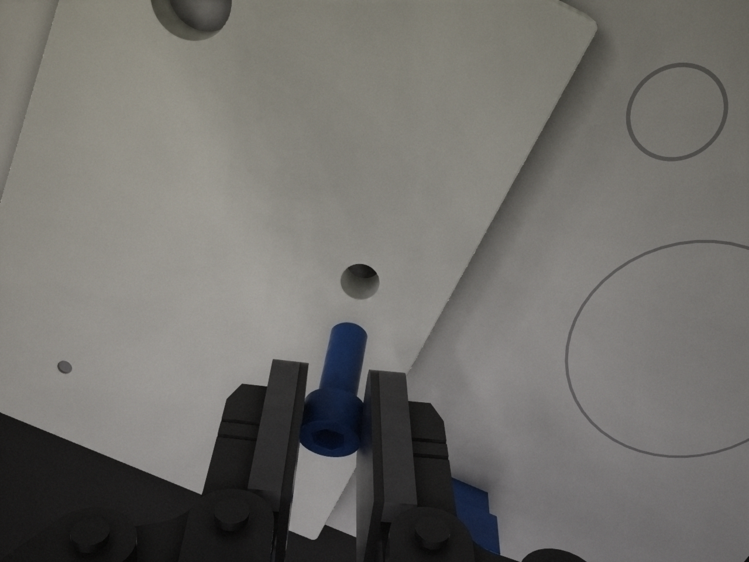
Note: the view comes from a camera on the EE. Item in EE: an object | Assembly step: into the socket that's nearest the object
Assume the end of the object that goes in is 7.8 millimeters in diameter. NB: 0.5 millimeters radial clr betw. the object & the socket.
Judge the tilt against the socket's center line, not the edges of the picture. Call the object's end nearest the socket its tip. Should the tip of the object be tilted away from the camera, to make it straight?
Yes

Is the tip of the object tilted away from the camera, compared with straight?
No

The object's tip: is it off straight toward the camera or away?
Toward, by 22°.

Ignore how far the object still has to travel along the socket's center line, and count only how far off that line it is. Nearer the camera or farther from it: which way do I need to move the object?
Nearer the camera.

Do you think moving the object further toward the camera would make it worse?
No
